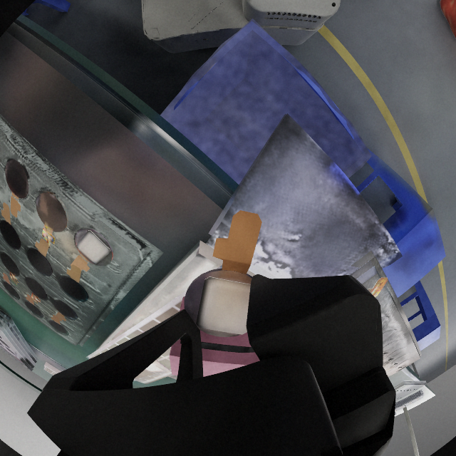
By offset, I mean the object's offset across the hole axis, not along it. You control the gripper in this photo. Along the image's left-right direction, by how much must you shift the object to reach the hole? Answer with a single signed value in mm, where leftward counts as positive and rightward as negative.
-1.5 mm
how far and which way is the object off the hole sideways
1.5 mm left
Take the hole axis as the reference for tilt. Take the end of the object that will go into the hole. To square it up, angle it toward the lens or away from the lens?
Away from the lens
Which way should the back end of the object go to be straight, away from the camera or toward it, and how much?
Toward the camera, 15 degrees.
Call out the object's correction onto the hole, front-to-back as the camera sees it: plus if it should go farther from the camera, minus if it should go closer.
+6.8 mm
